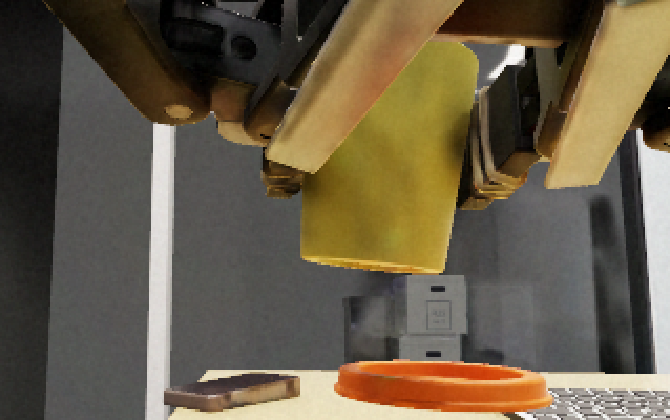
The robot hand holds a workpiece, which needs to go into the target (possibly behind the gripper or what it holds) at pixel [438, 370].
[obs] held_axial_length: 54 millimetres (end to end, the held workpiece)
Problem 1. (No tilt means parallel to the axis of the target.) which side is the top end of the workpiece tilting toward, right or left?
right
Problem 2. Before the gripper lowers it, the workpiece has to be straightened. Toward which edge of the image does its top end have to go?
Left
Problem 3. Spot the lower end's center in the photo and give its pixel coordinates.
[370, 266]
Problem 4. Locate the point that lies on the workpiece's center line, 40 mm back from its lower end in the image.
[384, 115]
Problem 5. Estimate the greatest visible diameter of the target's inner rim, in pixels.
163 px
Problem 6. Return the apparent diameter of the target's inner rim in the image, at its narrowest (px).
17 px
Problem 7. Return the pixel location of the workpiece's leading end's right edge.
[444, 273]
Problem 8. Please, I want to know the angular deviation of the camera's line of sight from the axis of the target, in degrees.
84 deg
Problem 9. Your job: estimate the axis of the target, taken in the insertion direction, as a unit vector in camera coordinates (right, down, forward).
[-0.01, 0.99, -0.12]
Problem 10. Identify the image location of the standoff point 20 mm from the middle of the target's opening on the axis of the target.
[435, 290]
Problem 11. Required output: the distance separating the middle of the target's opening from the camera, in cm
16.6 cm
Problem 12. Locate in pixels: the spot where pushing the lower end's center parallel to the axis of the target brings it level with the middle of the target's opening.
[372, 370]
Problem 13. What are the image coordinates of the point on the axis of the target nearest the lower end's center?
[435, 266]
